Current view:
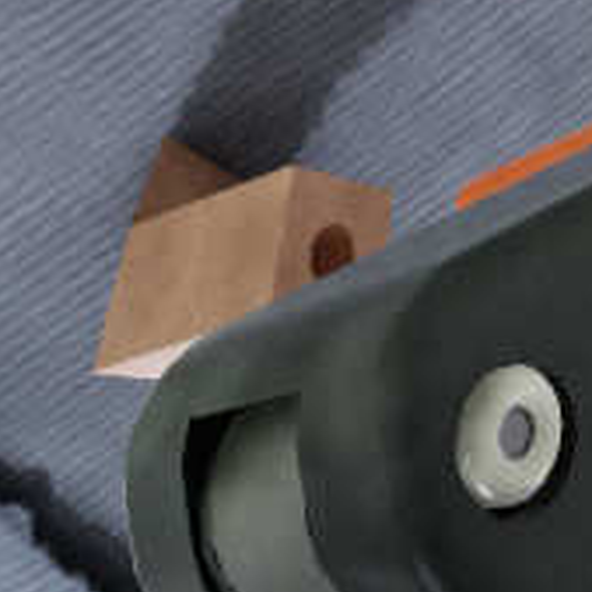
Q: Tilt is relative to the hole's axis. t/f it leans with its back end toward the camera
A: true
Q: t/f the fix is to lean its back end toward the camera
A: false
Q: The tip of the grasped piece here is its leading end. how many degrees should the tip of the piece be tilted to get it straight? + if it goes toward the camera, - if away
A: +10°
